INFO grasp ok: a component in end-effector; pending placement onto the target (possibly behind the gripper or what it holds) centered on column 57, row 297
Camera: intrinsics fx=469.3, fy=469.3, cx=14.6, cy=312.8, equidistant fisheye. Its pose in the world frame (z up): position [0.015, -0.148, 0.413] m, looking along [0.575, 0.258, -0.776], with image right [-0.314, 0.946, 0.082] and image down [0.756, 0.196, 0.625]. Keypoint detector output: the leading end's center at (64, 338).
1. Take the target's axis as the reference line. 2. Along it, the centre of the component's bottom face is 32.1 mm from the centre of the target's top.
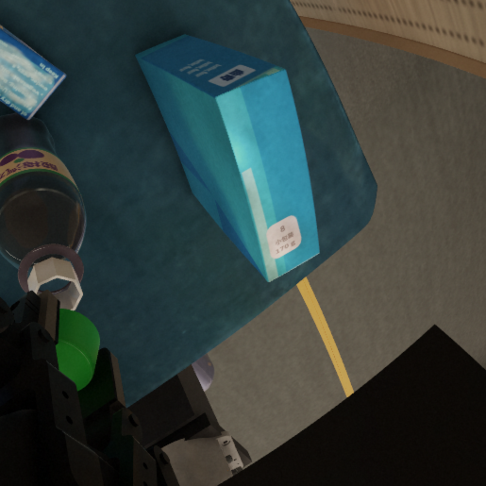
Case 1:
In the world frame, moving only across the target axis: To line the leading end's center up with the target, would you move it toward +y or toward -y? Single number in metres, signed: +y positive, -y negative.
0.003
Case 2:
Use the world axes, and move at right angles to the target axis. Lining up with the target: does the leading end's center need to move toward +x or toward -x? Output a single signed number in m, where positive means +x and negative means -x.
0.002
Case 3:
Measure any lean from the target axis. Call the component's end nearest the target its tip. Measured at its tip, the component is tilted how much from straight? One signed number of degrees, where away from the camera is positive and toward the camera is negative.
+8°
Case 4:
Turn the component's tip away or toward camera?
toward
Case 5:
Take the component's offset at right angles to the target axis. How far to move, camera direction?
3 mm away from the camera.
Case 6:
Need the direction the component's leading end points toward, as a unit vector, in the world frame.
[-0.07, 0.34, -0.94]
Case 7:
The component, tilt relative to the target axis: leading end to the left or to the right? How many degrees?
Right, 19°
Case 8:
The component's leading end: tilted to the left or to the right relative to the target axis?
Right
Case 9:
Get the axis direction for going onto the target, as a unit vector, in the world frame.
[0.00, 0.00, -1.00]
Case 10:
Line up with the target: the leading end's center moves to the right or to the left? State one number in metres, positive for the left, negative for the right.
-0.001
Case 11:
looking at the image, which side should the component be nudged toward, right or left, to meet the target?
right
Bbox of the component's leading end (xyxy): [28, 308, 99, 365]
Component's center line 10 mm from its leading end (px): (59, 353)
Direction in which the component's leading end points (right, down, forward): [0.26, -0.57, 0.78]
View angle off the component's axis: 40°
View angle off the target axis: 38°
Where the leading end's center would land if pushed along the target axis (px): (53, 293)
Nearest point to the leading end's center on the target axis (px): (68, 342)
